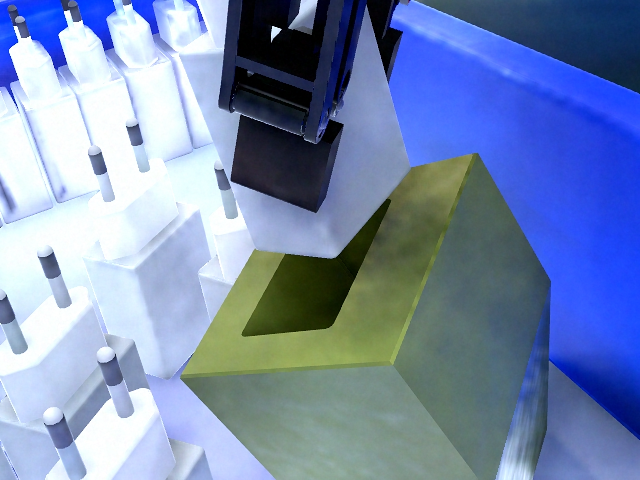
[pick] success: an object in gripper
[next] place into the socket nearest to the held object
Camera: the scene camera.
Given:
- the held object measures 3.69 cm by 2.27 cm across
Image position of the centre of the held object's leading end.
x=335, y=209
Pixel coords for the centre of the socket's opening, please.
x=317, y=266
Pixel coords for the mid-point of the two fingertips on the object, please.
x=316, y=122
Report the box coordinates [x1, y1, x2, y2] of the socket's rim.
[239, 197, 393, 337]
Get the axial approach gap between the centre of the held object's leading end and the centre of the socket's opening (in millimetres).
9.3
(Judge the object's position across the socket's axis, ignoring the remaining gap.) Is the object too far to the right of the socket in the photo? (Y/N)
Y
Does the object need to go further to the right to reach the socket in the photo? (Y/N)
N
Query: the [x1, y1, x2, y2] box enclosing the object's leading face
[253, 166, 413, 261]
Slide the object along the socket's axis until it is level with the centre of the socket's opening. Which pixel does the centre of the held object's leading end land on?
x=355, y=238
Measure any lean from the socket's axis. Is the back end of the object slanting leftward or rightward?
It slants rightward.
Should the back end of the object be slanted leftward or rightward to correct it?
It should be slanted leftward.
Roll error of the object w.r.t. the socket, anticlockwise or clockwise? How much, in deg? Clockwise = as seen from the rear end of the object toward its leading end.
6° clockwise
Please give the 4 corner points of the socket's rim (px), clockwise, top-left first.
x=306, y=215, x=393, y=197, x=331, y=328, x=239, y=337
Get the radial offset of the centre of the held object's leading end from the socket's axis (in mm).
11.2
